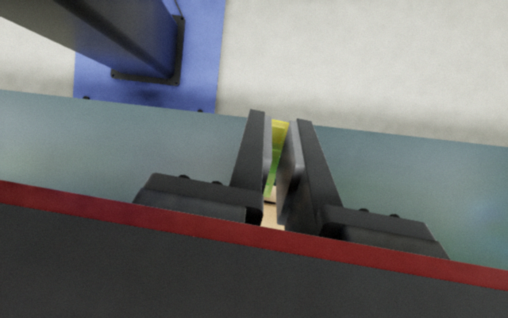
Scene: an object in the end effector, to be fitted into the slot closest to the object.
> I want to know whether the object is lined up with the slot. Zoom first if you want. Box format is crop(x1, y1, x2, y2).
crop(220, 120, 320, 220)
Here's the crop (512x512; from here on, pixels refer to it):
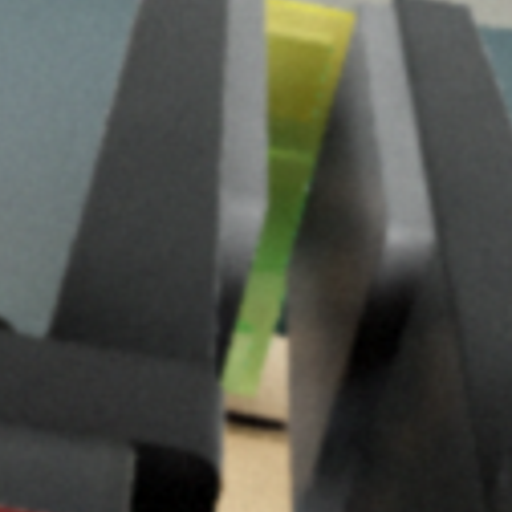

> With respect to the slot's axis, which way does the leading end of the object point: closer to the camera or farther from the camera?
farther

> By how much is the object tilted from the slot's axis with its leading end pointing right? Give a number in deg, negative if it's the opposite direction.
-3

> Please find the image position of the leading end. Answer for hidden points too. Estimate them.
x=210, y=391

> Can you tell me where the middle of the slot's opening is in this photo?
x=234, y=418

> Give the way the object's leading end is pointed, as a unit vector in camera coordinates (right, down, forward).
[-0.19, 0.84, 0.51]

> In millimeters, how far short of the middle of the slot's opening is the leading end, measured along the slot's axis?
1.5 mm

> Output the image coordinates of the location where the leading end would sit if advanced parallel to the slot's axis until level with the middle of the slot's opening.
x=207, y=406

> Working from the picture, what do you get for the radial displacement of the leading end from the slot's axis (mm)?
3.7
